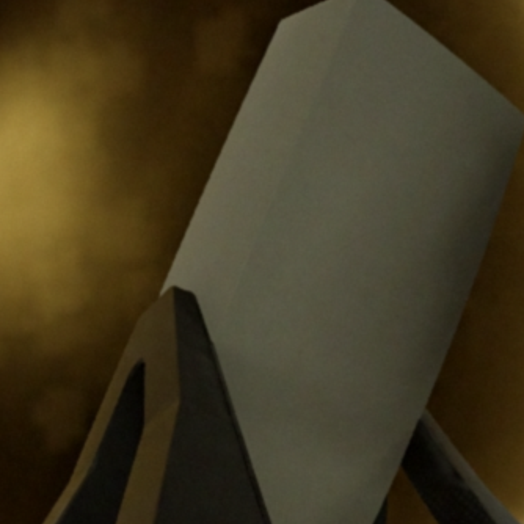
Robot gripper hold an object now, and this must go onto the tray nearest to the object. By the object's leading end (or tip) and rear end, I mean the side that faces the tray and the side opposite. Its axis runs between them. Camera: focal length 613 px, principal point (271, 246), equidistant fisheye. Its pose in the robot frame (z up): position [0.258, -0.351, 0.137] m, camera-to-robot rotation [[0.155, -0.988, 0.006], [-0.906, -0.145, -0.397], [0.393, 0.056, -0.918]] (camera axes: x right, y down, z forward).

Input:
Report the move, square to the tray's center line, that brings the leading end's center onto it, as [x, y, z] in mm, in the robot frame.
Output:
[-5.1, -0.9, 0.0]
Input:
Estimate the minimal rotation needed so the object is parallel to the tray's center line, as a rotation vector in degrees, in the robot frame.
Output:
[-6, 1, 0]
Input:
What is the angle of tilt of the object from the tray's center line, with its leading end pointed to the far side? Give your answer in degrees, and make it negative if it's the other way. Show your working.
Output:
If it were straight, the object would be seen about 25° from end-on
It's seen about 31° from end-on
Its rear end leans 31 - 25 = 6° to the far side, so its leading end points to the near side
=> -6
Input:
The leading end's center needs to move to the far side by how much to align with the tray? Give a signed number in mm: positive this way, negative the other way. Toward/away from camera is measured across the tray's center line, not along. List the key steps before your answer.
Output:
Leading end at (283, 271), tray at (257, 286)
Gap along the axis ≈ 16.1 mm
Pushed straight on, it lands at (256, 265)
Its miss has a component of 5.7 px to the near side
Scale that way ≈ 3.7 px/mm
Offset = 5.7 / 3.7 = 1.5 mm
=> 1.5
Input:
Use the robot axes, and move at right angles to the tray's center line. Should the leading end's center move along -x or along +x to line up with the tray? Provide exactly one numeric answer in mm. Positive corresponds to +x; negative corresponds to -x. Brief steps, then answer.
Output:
Move toward the bottom of the picture ≈ 5.0 mm, along [-0.99, 0.12, 0.00]
Move to the far side ≈ 1.5 mm, along [-0.12, -0.99, 0.00]
x: 5.0 × -0.99 + 1.5 × -0.12 = -5.1 mm
=> -5.1
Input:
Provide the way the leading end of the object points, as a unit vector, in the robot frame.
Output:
[0.01, 0.11, -0.99]
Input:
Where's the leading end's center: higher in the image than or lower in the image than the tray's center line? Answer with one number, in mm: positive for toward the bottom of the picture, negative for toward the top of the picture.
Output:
-5.0
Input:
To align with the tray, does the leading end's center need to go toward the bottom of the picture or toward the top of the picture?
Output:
down
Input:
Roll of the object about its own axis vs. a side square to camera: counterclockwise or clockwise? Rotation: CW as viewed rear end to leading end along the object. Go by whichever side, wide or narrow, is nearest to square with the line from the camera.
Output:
clockwise
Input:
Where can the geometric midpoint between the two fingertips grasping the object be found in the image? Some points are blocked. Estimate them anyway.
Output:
(284, 351)
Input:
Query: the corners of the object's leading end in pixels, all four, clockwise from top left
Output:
(285, 10), (438, 126), (281, 508), (83, 456)
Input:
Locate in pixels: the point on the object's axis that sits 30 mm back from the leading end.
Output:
(365, 291)
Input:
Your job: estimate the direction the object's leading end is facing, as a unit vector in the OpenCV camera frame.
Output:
[-0.49, -0.08, 0.87]
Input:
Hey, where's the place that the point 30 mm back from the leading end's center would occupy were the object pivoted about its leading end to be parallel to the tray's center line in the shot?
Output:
(351, 287)
